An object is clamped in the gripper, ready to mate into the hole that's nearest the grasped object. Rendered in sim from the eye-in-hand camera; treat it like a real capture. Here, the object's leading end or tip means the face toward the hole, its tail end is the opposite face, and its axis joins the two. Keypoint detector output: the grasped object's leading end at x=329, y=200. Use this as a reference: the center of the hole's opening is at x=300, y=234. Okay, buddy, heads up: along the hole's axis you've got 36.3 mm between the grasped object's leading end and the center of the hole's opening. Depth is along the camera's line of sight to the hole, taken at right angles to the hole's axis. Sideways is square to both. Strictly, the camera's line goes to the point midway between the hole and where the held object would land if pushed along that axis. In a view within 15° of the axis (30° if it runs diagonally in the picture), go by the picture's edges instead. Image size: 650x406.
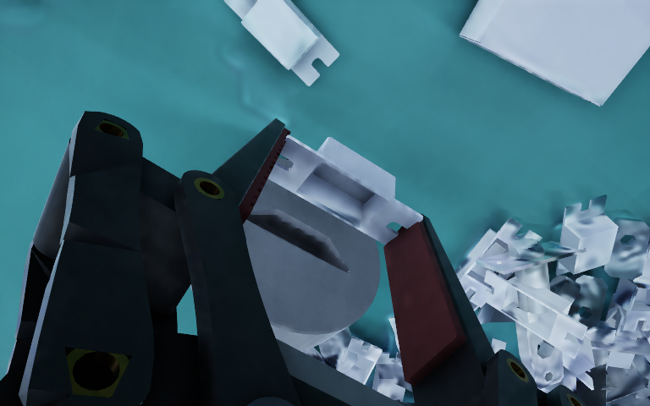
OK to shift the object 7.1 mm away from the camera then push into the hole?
Yes. It's already straight, so go ahead.

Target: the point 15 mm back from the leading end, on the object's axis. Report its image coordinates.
x=348, y=180

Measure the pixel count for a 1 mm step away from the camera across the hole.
1.5

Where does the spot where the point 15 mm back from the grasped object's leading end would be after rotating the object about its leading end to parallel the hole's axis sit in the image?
x=348, y=180

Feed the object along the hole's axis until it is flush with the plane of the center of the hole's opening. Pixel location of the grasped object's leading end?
x=292, y=241
